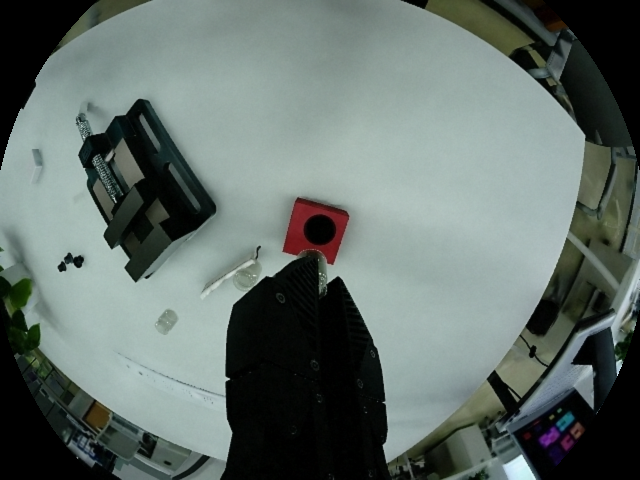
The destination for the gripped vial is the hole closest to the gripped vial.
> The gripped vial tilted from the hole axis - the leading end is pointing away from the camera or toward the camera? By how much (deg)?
Unclear from this view: somewhere between 21 degrees toward and 8 degrees away. I'd look again from closer, or from another side.
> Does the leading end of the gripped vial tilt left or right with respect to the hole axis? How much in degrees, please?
Hard to tell from this view: somewhere between 13 degrees left and 16 degrees right. A closer look or another angle would help.
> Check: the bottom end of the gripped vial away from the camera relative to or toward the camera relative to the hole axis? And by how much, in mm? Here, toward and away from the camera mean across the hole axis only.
away, 13.7 mm
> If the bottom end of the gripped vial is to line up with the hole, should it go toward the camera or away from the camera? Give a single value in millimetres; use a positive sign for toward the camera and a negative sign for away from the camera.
+13.7
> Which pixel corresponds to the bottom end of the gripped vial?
(311, 261)
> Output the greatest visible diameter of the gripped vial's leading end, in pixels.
31 px
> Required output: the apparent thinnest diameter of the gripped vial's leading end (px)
24 px
